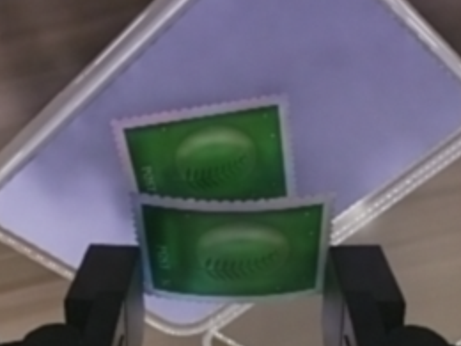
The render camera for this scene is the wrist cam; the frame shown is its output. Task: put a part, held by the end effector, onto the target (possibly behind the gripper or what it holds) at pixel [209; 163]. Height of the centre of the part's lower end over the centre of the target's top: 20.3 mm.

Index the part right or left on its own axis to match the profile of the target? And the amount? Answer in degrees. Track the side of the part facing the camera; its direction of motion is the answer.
left, 5°

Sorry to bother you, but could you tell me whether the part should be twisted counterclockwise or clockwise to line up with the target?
Counterclockwise

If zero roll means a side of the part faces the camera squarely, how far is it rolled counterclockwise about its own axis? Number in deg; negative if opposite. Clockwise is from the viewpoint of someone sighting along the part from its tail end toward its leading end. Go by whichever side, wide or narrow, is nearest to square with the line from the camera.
1

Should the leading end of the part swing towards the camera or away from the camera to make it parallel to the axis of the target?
away

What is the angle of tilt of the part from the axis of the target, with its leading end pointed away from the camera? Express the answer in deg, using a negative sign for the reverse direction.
-6

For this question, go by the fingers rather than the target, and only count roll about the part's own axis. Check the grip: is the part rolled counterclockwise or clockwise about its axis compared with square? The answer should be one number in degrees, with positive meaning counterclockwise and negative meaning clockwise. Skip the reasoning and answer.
1

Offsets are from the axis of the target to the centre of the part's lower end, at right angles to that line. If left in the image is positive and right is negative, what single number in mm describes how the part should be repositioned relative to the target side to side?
+2.2 mm

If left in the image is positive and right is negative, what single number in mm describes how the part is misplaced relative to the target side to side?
-2.2 mm

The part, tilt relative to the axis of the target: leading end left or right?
right

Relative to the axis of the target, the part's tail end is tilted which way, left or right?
left

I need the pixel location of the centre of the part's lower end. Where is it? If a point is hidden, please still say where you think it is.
x=233, y=244

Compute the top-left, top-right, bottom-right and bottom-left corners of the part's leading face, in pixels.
x=127, y=190, x=336, y=188, x=325, y=292, x=144, y=293

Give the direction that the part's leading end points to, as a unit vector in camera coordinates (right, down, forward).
[0.01, -0.68, 0.74]

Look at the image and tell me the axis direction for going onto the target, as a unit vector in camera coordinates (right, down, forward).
[-0.09, -0.59, 0.80]

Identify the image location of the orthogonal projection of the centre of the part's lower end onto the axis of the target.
x=219, y=246

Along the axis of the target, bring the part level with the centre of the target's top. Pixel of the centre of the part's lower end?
x=221, y=162
